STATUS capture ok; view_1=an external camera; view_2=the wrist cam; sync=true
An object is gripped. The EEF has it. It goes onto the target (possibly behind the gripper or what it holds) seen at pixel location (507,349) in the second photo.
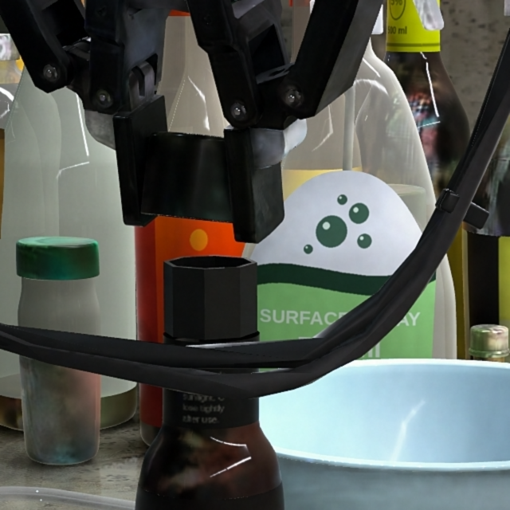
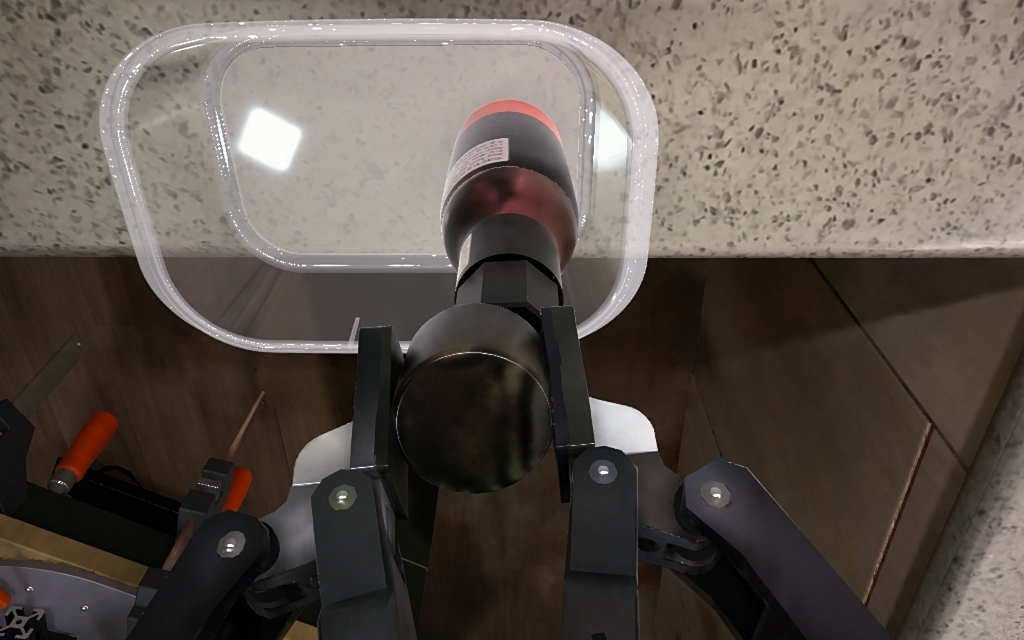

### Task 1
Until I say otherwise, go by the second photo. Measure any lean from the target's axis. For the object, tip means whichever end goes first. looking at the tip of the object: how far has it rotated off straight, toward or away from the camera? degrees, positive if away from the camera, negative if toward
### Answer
+10.0°
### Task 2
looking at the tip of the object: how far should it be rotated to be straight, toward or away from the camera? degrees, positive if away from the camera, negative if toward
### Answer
-10.0°
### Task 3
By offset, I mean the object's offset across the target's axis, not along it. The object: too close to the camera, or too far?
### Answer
Too close
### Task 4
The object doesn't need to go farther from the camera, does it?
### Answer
Yes, it does.
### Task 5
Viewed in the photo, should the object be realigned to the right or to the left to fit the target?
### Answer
Right
